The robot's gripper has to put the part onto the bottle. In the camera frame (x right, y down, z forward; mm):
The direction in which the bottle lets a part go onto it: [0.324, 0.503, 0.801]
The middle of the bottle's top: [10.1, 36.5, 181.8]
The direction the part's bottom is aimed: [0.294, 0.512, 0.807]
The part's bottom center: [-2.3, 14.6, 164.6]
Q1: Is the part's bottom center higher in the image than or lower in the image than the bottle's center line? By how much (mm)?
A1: higher, 9 mm
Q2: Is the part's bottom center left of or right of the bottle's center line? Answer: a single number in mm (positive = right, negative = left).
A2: -3
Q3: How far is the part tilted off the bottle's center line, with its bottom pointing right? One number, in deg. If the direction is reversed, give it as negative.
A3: -1.8
